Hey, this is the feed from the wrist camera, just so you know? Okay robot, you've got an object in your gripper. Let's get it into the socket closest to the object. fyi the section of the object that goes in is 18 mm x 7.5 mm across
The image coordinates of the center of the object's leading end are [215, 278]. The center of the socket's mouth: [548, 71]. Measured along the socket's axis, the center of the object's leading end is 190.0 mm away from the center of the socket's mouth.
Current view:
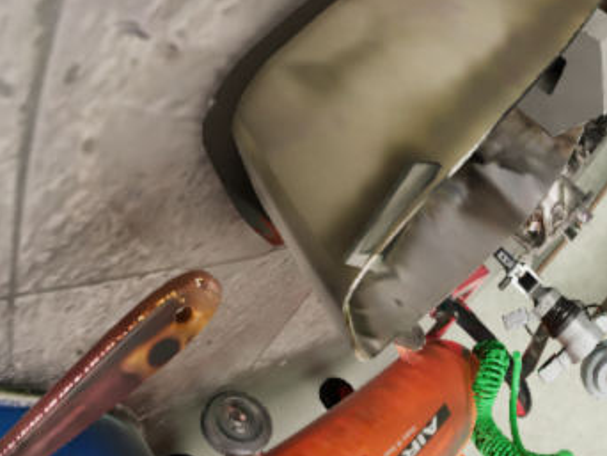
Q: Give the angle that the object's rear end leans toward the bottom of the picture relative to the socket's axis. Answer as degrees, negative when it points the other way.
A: +11
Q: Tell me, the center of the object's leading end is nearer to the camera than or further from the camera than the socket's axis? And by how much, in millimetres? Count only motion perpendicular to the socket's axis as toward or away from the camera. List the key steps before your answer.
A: Leading end at [215, 278], socket at [548, 71]
Gap along the axis ≈ 190.0 mm
Pushed straight in, it lands at [548, 71]
Its miss has a component of 0.2 px further from the camera
Scale that way ≈ 1.58 px/mm
Offset = 0.2 / 1.58 = 0.1 mm
So: 0.1 mm further
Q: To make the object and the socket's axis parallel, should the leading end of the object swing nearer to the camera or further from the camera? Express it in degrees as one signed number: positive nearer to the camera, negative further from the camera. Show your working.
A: If it were straight, the object would be seen about 82° from end-on
It's seen about 85° from end-on
Its rear end leans 85 - 82 = 3° further from the camera, so its leading end points nearer to the camera
So: -3
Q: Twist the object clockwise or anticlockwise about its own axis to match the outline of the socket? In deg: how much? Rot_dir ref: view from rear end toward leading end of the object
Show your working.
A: Across its leading end, its midline runs from [208, 269] to [222, 287]
Matched to the socket, that would run from [211, 272] to [218, 284]
So it's rolled about 22° anticlockwise
So: 22 deg clockwise
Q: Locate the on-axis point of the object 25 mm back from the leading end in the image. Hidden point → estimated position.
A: [146, 340]
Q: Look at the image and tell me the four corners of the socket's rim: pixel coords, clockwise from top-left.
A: [546, 45], [567, 60], [550, 97], [531, 82]
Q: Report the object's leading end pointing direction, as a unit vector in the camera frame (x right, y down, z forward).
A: [0.73, -0.65, 0.20]
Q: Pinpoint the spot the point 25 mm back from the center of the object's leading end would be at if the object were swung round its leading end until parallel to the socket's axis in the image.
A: [135, 326]
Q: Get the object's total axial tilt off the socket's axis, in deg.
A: 12
